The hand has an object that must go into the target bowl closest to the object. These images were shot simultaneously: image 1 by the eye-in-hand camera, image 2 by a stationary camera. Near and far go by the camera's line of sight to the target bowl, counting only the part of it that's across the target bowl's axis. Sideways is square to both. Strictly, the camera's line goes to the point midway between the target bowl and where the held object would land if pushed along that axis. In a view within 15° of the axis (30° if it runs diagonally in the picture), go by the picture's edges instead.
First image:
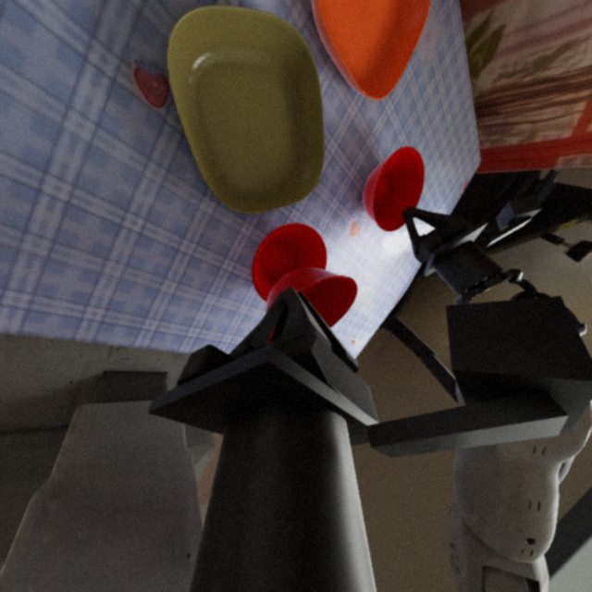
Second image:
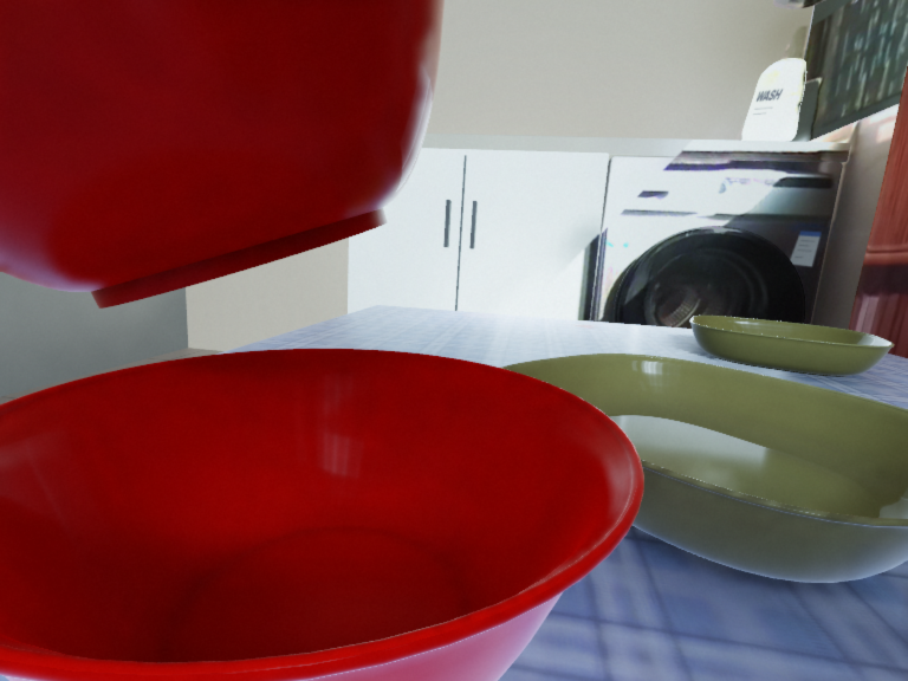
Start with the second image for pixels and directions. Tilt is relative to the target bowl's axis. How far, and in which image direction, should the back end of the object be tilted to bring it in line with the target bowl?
20° to the right
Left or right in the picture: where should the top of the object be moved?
Right
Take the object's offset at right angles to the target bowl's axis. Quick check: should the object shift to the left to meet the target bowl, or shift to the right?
It should shift to the right.
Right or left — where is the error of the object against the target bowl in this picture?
Left
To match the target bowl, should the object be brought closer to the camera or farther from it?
Closer
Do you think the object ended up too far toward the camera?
No
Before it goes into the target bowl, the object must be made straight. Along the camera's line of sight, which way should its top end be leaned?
Away from the camera
